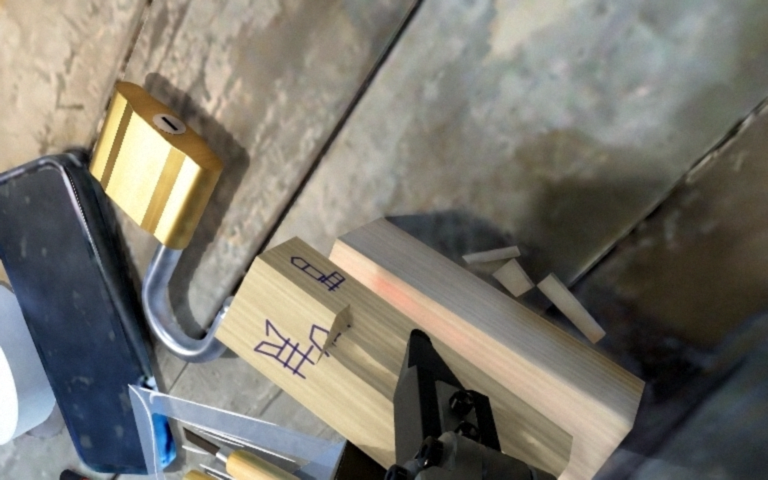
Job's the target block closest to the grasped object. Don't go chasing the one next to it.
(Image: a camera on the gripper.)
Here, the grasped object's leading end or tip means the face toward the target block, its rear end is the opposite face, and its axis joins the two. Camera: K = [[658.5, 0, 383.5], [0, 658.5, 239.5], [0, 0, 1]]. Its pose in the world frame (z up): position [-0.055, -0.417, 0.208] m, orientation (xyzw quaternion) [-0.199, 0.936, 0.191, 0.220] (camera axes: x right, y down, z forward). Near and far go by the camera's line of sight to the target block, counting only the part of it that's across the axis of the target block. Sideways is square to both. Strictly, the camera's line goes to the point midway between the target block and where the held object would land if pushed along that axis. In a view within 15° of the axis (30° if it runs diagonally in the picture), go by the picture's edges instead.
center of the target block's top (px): x=452, y=362
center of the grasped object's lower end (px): x=404, y=368
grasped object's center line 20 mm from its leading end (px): x=382, y=398
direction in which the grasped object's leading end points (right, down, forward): [0.34, -0.23, 0.91]
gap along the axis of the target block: 18 mm
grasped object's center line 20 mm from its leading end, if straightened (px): x=371, y=399
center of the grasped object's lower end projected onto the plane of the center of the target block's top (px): x=429, y=344
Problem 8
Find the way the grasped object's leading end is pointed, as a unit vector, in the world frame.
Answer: [0.14, 0.11, -0.98]
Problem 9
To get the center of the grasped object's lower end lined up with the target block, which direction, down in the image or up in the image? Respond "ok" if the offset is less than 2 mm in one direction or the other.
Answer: down
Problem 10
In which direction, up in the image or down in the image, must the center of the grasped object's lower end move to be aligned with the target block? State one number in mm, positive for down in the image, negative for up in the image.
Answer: +9
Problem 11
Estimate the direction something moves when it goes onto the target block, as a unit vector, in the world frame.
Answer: [0.00, 0.00, -1.00]
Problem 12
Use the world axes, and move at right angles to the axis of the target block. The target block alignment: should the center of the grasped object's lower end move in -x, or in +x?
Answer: -x
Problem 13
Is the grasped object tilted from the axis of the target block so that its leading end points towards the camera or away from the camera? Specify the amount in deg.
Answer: away, 9°
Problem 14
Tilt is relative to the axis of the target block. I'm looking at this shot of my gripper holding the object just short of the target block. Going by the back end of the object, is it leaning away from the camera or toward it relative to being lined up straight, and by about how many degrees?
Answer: Toward the camera, 9°
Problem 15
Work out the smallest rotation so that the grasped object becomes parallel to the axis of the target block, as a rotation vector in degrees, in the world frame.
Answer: [-6, 8, 0]
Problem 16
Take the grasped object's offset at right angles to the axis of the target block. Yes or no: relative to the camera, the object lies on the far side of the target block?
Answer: Yes
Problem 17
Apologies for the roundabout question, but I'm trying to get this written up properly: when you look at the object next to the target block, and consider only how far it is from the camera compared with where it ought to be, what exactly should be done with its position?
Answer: Move it closer to the camera
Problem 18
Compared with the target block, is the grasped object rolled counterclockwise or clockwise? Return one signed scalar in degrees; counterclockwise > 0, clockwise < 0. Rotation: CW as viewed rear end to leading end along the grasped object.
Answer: -7
